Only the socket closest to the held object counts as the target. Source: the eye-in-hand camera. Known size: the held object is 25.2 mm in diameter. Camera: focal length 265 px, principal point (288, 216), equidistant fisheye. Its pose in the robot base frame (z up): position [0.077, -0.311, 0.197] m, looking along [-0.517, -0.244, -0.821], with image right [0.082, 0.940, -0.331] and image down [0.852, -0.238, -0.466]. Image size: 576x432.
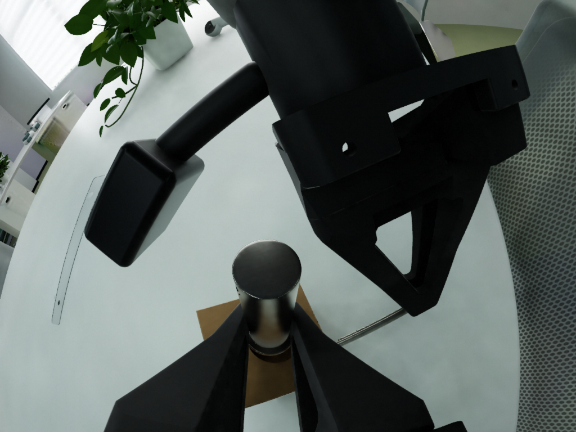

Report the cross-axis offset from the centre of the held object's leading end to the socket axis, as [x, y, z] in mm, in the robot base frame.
[0.6, 2.3, -0.9]
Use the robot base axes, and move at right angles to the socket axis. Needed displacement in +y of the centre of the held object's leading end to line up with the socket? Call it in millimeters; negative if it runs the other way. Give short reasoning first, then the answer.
Move right ≈ 2.5 mm, along [0.09, 0.92, -0.38]
Move down in the image ≈ 0.4 mm, along [0.98, -0.02, 0.17]
y: 2.5 × 0.92 + 0.4 × -0.02 = 2.3 mm
Final answer: 2.3
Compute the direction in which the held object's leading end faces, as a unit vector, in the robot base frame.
[0.15, -0.39, -0.91]
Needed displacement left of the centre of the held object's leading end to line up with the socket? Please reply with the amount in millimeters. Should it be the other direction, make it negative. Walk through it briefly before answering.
Leading end at (269, 330), socket at (274, 335)
Gap along the axis ≈ 8.4 mm
Pushed straight in, it lands at (269, 335)
Its miss has a component of 5.0 px left
Scale that way ≈ 1.98 px/mm
Offset = 5.0 / 1.98 = 2.5 mm
Final answer: -2.5
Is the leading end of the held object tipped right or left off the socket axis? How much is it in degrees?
0°
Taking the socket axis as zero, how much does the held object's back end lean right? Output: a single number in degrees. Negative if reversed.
0
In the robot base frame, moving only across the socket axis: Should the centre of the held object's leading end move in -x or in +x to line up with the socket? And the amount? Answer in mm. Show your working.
Move right ≈ 2.5 mm, along [0.09, 0.92, -0.38]
Move down in the image ≈ 0.4 mm, along [0.98, -0.02, 0.17]
x: 2.5 × 0.09 + 0.4 × 0.98 = 0.6 mm
Final answer: 0.6 mm +x
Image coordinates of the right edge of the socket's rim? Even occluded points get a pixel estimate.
(302, 336)
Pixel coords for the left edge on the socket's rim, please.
(246, 334)
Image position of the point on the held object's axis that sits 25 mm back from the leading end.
(268, 314)
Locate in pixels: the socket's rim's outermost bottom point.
(274, 362)
